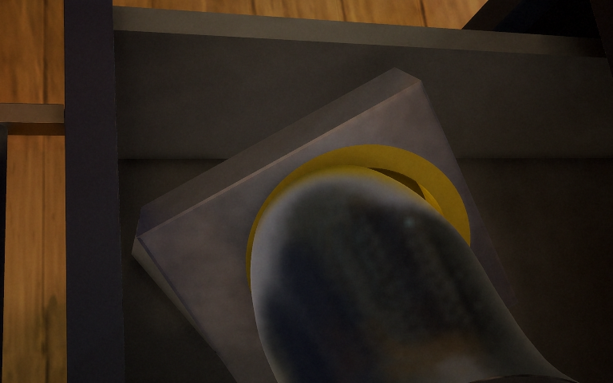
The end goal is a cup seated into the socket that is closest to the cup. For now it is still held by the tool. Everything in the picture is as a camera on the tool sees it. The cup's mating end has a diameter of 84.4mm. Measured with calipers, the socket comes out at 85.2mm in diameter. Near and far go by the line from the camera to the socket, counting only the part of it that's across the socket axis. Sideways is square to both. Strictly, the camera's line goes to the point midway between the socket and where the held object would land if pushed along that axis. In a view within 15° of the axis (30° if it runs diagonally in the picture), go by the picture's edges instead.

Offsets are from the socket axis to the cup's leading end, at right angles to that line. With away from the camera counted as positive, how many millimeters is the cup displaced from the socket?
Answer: -10.7 mm
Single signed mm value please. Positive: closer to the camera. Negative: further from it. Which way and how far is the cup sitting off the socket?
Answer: 10.7
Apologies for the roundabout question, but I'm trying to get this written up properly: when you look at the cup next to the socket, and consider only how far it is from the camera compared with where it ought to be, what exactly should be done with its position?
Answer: Move it farther from the camera
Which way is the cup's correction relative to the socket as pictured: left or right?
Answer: Right
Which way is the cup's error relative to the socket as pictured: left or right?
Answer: Left
